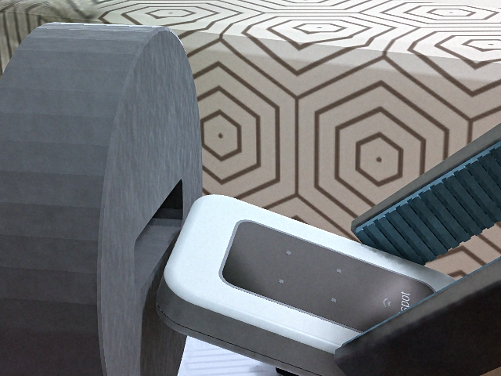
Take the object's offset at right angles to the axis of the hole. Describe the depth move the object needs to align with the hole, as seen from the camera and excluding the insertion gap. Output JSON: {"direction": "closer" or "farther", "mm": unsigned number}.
{"direction": "closer", "mm": 3.3}
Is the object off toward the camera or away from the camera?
away from the camera
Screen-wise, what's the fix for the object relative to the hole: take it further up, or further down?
Take it further up on the screen.
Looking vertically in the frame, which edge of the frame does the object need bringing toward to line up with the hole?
The top edge
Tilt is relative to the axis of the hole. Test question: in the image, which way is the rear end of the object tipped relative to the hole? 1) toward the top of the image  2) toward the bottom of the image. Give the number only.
2
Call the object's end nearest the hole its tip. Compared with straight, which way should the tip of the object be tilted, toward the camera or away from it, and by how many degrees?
Away from the camera, 10°
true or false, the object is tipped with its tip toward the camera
true
